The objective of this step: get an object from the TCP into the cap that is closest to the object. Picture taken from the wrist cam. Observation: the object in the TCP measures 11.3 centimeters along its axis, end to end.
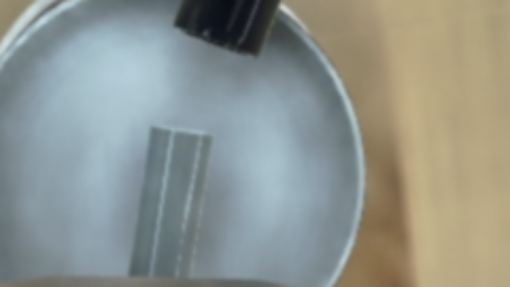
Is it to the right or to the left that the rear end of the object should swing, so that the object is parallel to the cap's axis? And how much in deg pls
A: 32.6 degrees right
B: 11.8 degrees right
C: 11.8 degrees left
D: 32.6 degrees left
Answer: C
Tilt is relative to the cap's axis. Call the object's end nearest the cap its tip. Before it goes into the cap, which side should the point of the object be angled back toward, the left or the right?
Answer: It should be angled back toward the right.
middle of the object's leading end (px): (182, 130)
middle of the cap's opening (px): (215, 43)
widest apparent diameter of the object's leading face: 64 px
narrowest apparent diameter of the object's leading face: 3 px
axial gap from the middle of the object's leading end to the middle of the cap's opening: 12.9 mm
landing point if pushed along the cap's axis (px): (215, 43)
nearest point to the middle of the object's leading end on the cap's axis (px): (182, 130)
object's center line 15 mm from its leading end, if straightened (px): (144, 228)
